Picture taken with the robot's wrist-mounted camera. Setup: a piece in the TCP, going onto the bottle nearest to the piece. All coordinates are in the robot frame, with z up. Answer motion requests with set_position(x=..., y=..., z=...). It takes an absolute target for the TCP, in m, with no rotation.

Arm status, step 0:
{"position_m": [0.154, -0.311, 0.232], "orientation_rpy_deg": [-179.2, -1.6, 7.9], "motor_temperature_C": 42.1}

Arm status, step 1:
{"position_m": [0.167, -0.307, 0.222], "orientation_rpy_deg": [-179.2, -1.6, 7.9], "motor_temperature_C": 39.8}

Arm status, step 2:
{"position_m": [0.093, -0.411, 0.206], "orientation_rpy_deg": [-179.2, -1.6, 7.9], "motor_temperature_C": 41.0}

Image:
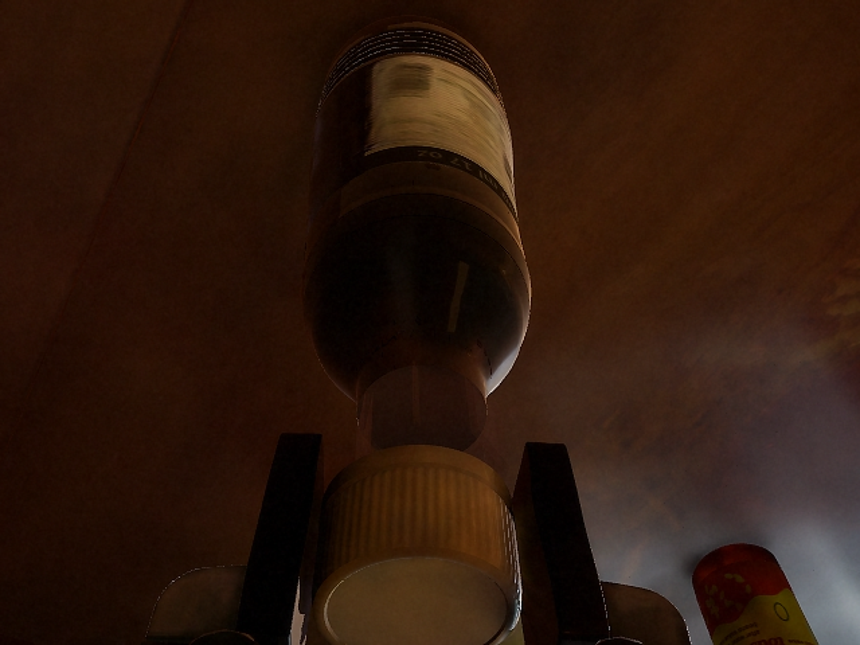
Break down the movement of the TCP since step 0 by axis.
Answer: [-0.061, -0.100, -0.026]
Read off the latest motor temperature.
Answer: 41.0 C
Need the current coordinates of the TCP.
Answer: [0.093, -0.411, 0.206]
